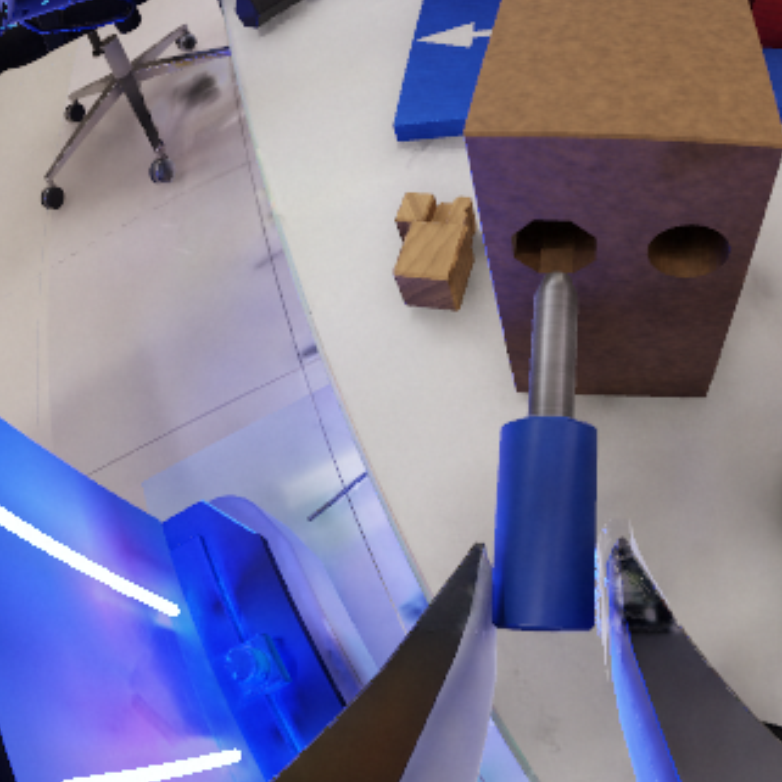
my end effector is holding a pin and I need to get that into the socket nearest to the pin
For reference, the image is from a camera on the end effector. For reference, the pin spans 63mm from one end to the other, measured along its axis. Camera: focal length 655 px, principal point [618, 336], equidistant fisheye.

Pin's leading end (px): [557, 277]
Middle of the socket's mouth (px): [553, 248]
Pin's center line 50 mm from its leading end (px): [546, 550]
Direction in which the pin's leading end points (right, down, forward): [0.00, -0.91, 0.42]
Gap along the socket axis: 11.2 mm
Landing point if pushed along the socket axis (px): [561, 232]
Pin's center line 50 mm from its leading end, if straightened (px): [539, 544]
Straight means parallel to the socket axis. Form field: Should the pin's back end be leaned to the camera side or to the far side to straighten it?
The back end should be leaned 7.1° to the camera side.
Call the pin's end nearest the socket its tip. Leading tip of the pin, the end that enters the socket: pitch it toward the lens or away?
Away
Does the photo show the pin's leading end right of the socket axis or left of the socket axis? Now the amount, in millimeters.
Right, 1.2 mm
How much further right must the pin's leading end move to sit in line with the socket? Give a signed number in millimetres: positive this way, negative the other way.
-1.2
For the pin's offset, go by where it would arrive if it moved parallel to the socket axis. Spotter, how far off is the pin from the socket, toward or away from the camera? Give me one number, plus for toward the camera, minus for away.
+5.2 mm
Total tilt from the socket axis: 7.2 degrees
